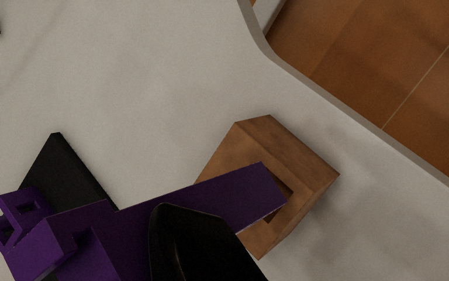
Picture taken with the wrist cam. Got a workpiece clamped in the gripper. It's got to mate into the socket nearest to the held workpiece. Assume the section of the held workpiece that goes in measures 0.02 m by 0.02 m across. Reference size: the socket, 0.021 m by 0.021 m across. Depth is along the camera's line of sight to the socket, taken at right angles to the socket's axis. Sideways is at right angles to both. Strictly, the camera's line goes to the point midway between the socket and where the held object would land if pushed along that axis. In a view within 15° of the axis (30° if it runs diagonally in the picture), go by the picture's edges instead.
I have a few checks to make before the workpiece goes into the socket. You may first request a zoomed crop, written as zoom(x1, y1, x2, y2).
zoom(180, 91, 370, 281)
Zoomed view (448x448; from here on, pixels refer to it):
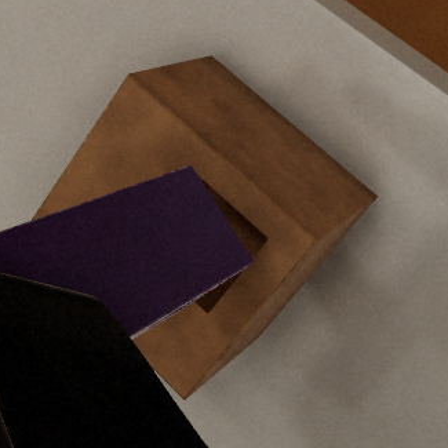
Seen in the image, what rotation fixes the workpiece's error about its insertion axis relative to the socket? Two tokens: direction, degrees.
anticlockwise 16
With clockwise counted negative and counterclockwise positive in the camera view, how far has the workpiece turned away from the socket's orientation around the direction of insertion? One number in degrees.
-16°
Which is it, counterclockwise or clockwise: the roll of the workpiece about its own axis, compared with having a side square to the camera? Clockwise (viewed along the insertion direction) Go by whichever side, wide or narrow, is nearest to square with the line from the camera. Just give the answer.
counterclockwise
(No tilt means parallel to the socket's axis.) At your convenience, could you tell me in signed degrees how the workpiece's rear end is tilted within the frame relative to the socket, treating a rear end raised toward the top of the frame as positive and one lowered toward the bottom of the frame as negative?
+2°
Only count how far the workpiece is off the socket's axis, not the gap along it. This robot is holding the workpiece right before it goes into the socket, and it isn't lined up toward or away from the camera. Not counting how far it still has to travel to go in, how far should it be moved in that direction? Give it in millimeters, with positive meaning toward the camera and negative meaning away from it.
-7.3 mm
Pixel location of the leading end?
(185, 239)
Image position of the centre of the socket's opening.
(197, 240)
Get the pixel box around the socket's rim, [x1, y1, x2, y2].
[131, 165, 268, 314]
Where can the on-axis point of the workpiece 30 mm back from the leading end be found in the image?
(99, 280)
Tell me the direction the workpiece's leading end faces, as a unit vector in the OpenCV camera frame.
[0.51, -0.11, 0.85]
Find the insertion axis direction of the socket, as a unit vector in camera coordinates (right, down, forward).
[0.50, -0.14, 0.85]
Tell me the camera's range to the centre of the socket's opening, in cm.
21.0 cm
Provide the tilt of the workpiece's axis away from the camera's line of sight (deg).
29°
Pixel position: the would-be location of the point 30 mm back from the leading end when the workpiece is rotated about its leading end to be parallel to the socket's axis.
(101, 285)
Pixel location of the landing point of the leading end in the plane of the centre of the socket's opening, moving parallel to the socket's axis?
(223, 218)
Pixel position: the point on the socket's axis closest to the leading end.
(158, 262)
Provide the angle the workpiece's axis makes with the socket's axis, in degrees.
2°
